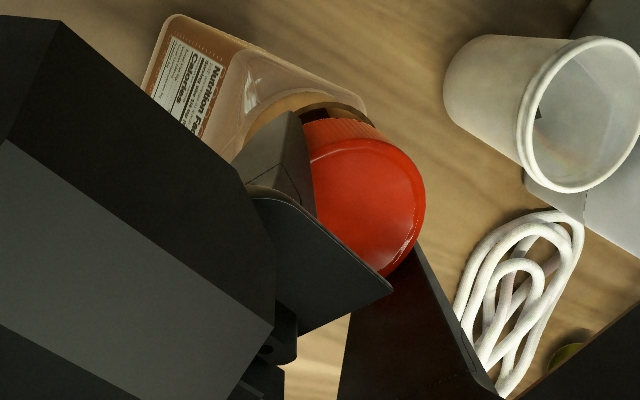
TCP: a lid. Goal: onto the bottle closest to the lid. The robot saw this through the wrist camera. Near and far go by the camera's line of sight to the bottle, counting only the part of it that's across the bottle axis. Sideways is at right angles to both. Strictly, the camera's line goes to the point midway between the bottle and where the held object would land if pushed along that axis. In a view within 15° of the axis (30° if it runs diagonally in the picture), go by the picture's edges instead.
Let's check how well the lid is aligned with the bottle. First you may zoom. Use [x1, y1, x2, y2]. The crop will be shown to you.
[160, 0, 510, 350]
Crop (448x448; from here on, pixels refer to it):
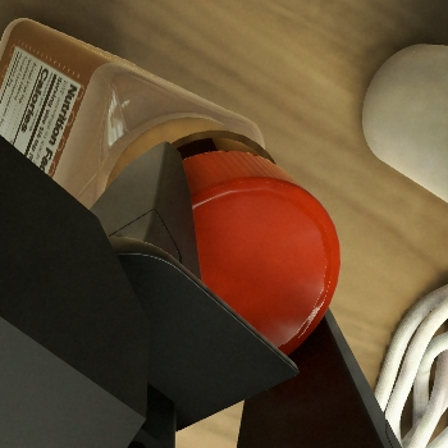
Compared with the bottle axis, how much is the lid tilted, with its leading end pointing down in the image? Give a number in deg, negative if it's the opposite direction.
-6.7
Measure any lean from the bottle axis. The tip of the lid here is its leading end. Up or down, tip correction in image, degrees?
Down 6.7°
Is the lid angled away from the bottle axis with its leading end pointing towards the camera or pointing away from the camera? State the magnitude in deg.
1.1° away
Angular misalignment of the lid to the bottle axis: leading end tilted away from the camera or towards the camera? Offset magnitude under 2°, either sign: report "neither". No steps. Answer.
neither
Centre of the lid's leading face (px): (210, 253)
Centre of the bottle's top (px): (209, 218)
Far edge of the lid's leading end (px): (279, 304)
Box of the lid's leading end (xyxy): [104, 149, 309, 347]
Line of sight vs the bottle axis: 33.6°
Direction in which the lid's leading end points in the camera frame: [-0.36, -0.44, 0.82]
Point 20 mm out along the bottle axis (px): (258, 253)
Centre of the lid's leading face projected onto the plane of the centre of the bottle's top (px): (202, 247)
